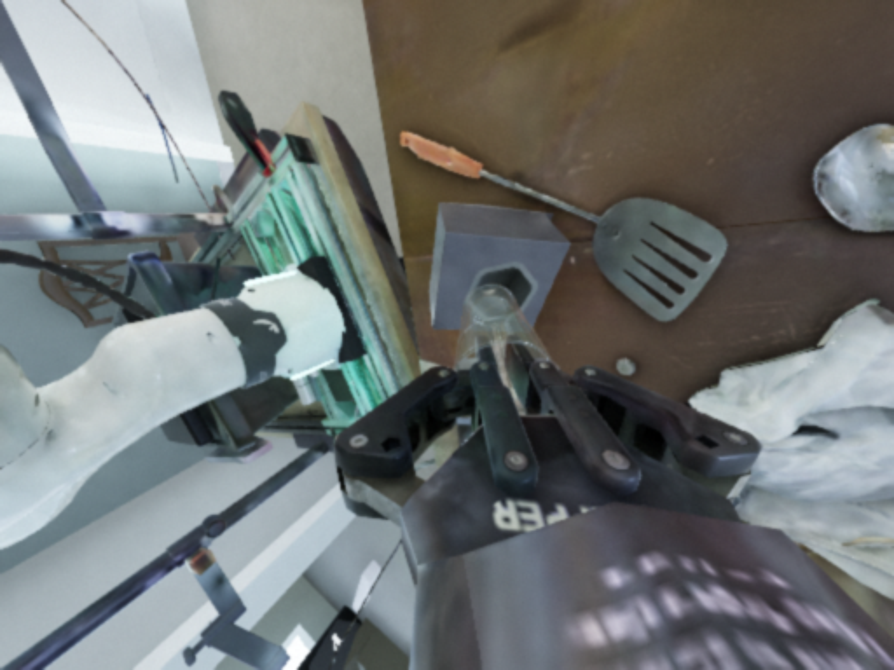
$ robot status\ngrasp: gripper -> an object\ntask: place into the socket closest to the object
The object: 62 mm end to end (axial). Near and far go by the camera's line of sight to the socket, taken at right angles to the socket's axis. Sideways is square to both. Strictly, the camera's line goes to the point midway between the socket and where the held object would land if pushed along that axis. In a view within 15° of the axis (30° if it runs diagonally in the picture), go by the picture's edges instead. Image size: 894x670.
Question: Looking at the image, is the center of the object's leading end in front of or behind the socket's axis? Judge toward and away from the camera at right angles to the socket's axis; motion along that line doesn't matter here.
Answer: in front
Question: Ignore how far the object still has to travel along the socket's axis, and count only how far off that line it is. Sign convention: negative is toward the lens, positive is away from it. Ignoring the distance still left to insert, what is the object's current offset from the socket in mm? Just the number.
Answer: -8
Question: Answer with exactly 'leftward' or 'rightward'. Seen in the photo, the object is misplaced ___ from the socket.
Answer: leftward
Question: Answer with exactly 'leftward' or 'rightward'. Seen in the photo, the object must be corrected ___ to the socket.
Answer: rightward
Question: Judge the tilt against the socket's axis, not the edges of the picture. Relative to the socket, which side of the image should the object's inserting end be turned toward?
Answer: Left
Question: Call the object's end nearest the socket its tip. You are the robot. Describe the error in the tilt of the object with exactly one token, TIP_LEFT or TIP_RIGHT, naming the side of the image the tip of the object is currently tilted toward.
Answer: TIP_RIGHT
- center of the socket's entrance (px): (501, 294)
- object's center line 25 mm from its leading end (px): (493, 328)
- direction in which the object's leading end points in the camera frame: [-0.01, -0.70, 0.71]
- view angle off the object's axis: 39°
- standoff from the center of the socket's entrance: 16 mm
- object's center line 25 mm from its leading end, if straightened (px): (496, 328)
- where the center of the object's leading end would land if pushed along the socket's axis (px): (484, 291)
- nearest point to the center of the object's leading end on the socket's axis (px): (506, 307)
